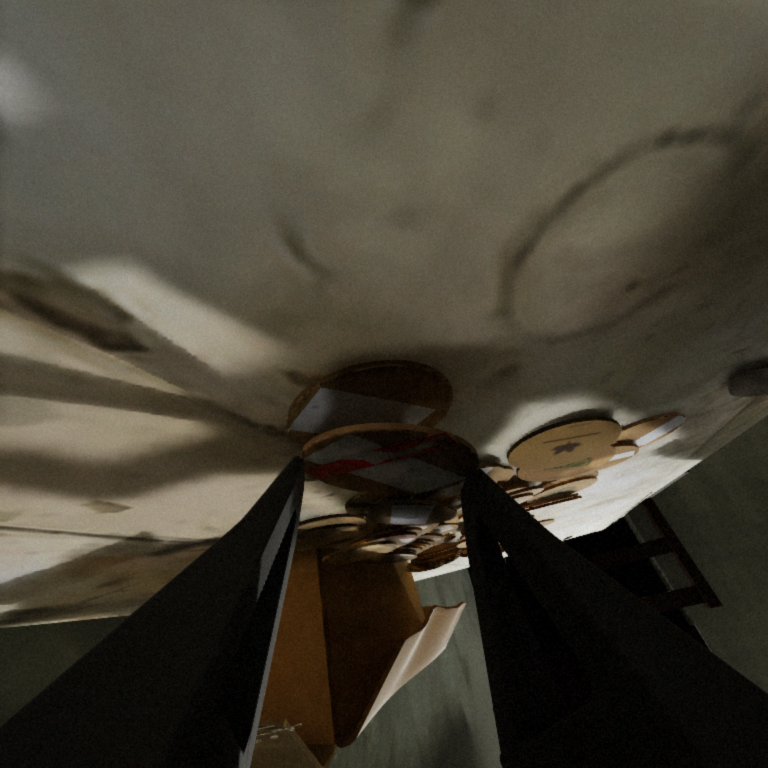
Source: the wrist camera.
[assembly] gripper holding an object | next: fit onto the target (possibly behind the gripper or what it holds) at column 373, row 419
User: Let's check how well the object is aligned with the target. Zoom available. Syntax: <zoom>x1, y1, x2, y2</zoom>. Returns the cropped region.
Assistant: <zoom>210, 260, 520, 570</zoom>
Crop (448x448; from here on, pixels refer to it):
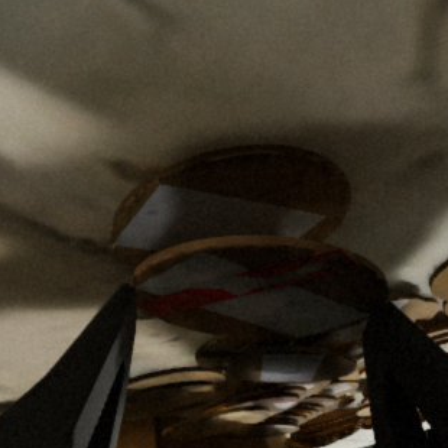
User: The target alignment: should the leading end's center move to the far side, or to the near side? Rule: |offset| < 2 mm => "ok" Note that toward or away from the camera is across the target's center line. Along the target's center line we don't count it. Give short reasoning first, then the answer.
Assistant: Leading end at (259, 293), target at (235, 229)
Gap along the axis ≈ 14.7 mm
Pushed straight on, it lands at (245, 236)
Its miss has a component of 8.7 px to the far side
Scale that way ≈ 2.03 px/mm
Offset = 8.7 / 2.03 = 4.3 mm
Answer: Near side
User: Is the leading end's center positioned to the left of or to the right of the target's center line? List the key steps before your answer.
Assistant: Leading end at (259, 293), target at (235, 229)
Gap along the axis ≈ 14.7 mm
Pushed straight on, it lands at (245, 236)
Its miss has a component of 8.2 px right
Scale that way ≈ 4.23 px/mm
Offset = 8.2 / 4.23 = 1.9 mm
Answer: Right
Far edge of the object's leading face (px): (266, 331)
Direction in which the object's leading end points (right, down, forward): [0.03, -0.82, 0.56]
